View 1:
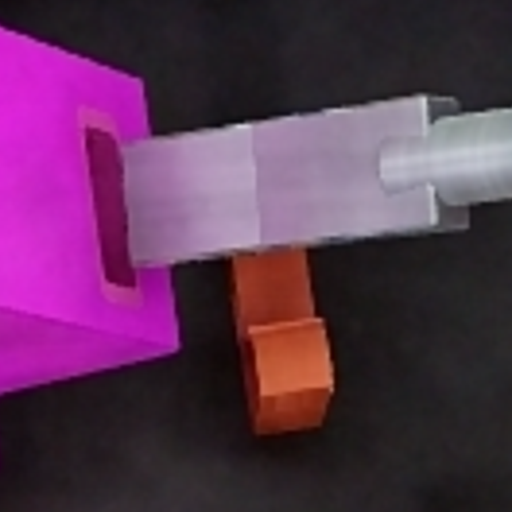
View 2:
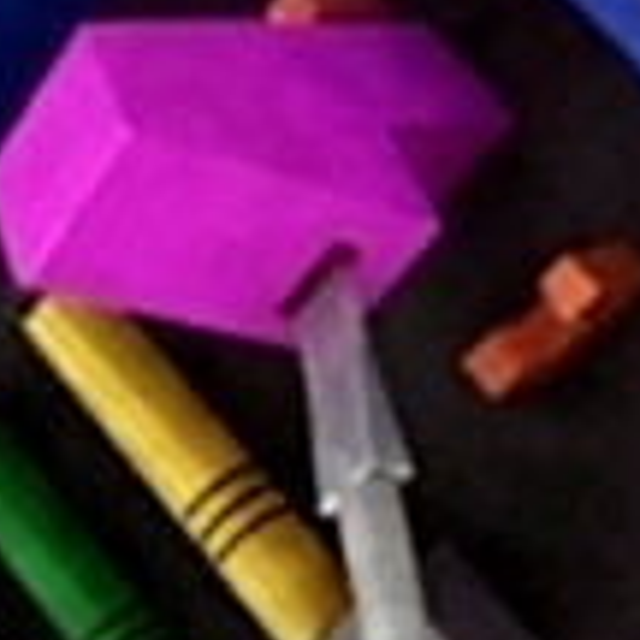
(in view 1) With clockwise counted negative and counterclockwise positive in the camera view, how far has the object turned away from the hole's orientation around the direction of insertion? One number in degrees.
+5°

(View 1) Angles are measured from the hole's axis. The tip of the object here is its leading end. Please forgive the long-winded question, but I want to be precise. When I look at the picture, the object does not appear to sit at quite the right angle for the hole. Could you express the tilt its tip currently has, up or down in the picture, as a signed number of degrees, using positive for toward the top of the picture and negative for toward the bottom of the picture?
+5°

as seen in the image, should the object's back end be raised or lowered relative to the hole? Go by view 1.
it should be raised.

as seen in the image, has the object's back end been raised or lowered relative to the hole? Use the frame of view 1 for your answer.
it's been lowered.

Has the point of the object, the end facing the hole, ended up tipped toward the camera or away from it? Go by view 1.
Away from it

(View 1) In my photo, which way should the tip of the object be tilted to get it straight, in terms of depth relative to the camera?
Toward the camera

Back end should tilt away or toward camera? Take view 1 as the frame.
away
